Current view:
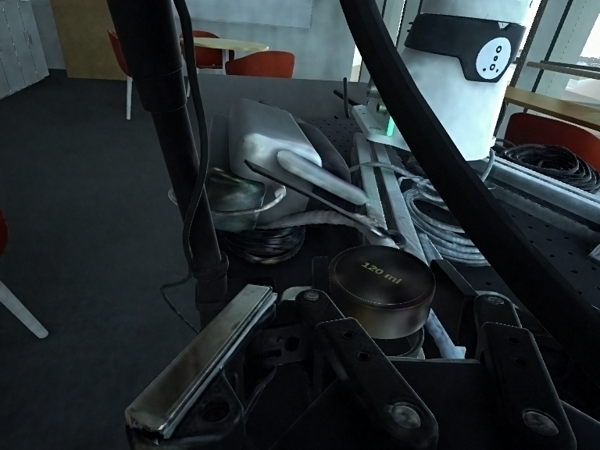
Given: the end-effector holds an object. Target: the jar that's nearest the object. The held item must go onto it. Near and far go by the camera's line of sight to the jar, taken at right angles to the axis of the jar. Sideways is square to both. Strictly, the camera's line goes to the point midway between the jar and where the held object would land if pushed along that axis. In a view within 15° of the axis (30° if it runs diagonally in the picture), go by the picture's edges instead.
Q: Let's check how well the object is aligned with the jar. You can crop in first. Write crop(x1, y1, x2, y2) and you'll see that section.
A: crop(290, 240, 460, 410)
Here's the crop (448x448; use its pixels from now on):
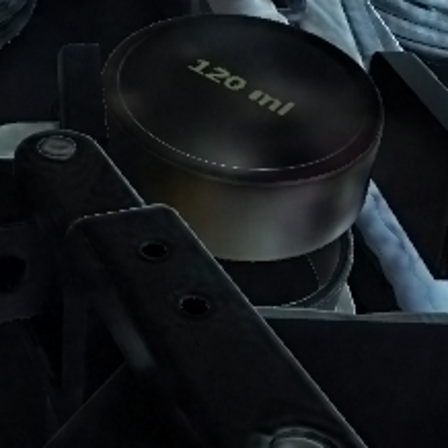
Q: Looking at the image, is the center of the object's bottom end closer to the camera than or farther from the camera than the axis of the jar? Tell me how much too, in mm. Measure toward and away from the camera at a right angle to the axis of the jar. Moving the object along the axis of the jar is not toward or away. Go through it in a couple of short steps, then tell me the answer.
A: Lower end at [229, 160], jar at [234, 213]
Gap along the axis ≈ 15.0 mm
Pushed straight on, it lands at [212, 219]
Its miss has a component of 12.0 px closer to the camera
Scale that way ≈ 3.7 px/mm
Offset = 12.0 / 3.7 = 3.2 mm
So: 3.2 mm closer
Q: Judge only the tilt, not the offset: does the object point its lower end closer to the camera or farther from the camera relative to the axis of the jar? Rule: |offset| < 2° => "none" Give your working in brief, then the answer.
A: Lower end at [229, 160]
10 mm back along its center line: [235, 115]
If it were straight, that would be at [240, 117]
The difference has a component of 0.7 px farther from the camera
At about 3.5 px/mm, that's 0.7 / 3.5 = 0.2 mm
Its back end leans asin(0.2 / 10) = 1° that way, so its lower end points closer to the camera
So: none
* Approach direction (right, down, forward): [-0.09, 0.85, 0.51]
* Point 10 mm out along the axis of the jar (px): [245, 175]
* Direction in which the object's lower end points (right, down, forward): [-0.01, 0.88, 0.47]
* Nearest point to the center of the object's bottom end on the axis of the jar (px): [250, 154]
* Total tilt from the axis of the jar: 5°
